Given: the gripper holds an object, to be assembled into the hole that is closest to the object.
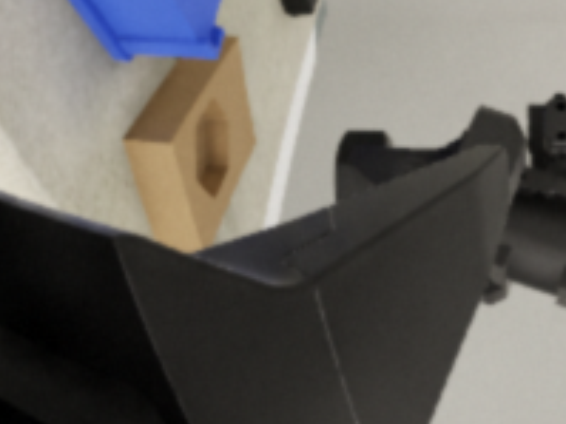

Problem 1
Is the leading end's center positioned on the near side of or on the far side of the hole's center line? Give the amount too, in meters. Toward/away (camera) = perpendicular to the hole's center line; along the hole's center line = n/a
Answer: Hard to tell from this view: somewhere between 0.0170 m to the near side and 0.0040 m to the far side. I'd look again from closer, or from another side.

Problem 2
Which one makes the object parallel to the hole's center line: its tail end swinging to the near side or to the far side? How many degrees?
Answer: Far side, 1°
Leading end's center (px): (344, 180)
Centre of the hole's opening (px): (213, 148)
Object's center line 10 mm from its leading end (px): (359, 180)
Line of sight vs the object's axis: 76°
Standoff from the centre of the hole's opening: 0.0929 m
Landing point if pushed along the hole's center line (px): (208, 169)
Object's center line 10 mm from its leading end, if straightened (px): (359, 181)
